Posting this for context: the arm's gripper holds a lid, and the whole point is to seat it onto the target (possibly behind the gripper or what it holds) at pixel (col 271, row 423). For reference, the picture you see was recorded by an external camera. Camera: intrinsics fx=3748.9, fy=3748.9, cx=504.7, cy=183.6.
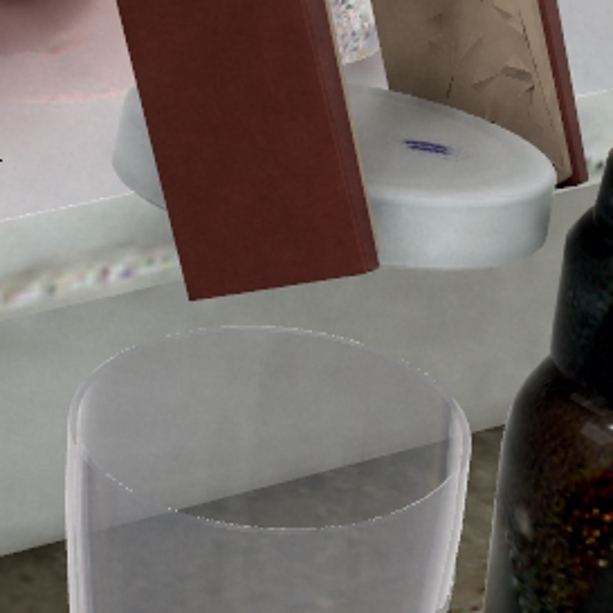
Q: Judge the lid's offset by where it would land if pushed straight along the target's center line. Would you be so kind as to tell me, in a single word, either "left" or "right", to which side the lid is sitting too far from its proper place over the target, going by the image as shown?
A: right
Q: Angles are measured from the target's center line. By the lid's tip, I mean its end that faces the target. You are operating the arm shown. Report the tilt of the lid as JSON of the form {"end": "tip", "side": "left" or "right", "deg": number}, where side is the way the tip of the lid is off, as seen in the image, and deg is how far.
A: {"end": "tip", "side": "left", "deg": 6}
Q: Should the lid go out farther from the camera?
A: No
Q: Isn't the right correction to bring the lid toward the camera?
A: Yes
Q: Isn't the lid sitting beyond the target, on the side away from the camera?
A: Yes
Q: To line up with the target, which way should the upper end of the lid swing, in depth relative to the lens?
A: Toward the lens
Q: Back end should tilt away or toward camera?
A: toward
